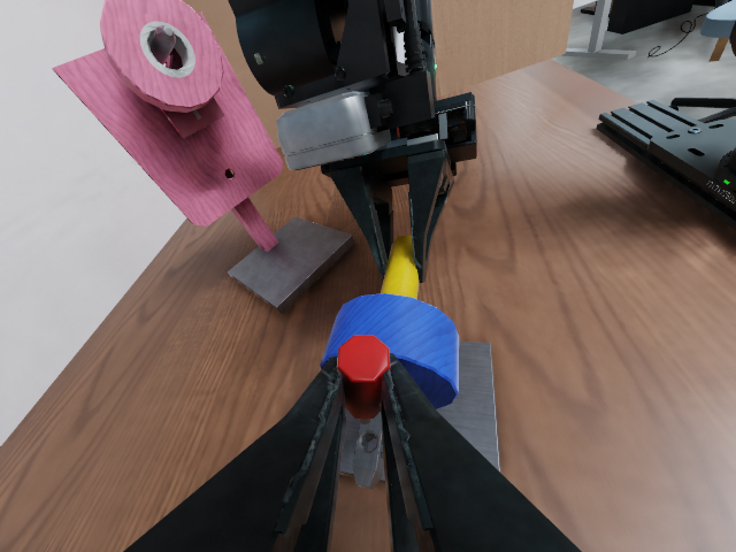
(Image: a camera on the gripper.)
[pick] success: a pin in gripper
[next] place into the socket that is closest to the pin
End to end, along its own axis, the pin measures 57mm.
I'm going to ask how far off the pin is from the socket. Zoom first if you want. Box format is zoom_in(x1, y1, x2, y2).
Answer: zoom_in(290, 360, 410, 480)
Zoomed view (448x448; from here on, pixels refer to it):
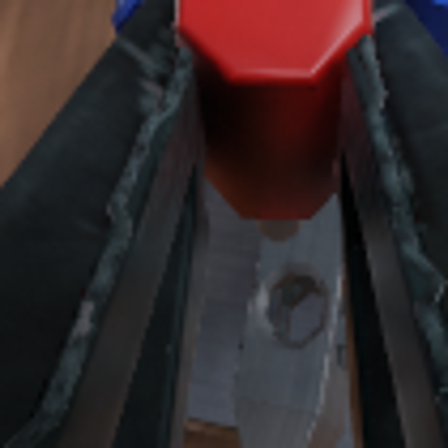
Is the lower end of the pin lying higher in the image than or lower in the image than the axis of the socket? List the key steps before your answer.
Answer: Leading end at (280, 231), socket at (292, 304)
Gap along the axis ≈ 10.5 mm
Pushed straight in, it lands at (306, 260)
Its miss has a component of 42.8 px toward the top of the picture
Scale that way ≈ 9.24 px/mm
Offset = 42.8 / 9.24 = 4.6 mm
=> Higher
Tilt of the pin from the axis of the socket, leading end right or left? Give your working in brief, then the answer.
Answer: Leading end at (280, 231)
50 mm back along its center line: (275, 28)
If it were straight, that would be at (98, 36)
The difference has a component of 169.2 px right
At about 11.51 px/mm, that's 169.2 / 11.51 = 14.7 mm
Its rear end leans asin(14.7 / 50) = 17° that way, so its leading end points left
=> Left
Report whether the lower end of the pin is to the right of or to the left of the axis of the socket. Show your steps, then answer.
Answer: Leading end at (280, 231), socket at (292, 304)
Gap along the axis ≈ 10.5 mm
Pushed straight in, it lands at (306, 260)
Its miss has a component of 13.9 px right
Scale that way ≈ 7.99 px/mm
Offset = 13.9 / 7.99 = 1.7 mm
=> Right
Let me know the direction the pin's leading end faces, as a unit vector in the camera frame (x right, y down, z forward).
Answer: [0.00, 0.69, 0.72]
